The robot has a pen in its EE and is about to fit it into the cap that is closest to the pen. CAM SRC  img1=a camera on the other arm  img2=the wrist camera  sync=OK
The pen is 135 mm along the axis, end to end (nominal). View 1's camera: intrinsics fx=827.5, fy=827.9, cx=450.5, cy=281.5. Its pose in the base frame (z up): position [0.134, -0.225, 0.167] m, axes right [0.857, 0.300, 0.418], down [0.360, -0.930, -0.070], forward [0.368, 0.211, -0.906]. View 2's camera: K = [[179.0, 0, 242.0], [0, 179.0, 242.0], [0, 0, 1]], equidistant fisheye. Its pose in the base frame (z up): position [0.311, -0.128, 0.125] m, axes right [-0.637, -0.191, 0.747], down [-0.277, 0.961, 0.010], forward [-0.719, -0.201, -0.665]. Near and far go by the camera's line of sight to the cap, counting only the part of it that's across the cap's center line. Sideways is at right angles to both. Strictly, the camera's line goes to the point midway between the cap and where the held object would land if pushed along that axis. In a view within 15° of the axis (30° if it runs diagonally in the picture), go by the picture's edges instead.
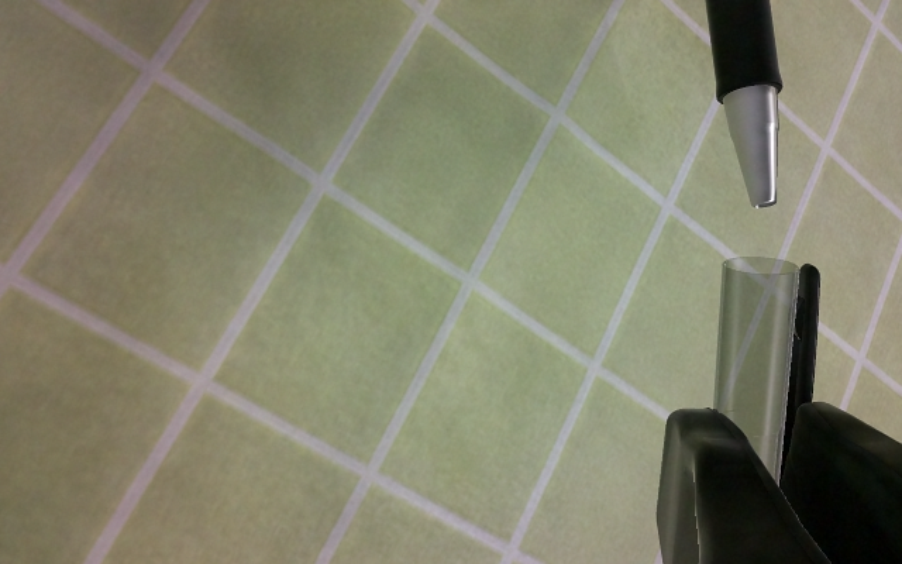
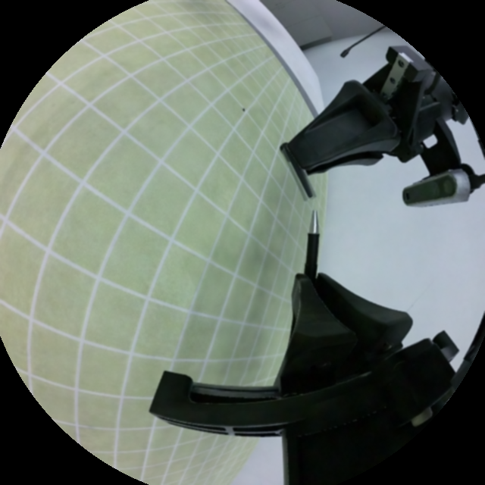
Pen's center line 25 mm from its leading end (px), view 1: (740, 27)
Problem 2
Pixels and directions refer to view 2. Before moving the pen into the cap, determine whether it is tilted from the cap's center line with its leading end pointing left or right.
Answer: Right
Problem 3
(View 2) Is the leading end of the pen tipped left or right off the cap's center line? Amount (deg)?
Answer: Right, 24 degrees
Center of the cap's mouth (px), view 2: (310, 199)
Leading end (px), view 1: (764, 205)
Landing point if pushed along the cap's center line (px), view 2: (310, 199)
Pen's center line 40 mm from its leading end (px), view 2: (310, 268)
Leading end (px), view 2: (314, 210)
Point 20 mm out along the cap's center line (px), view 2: (321, 226)
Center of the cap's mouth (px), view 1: (760, 265)
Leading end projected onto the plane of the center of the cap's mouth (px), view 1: (759, 264)
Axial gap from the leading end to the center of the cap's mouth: 8.0 mm
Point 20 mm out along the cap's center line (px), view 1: (772, 113)
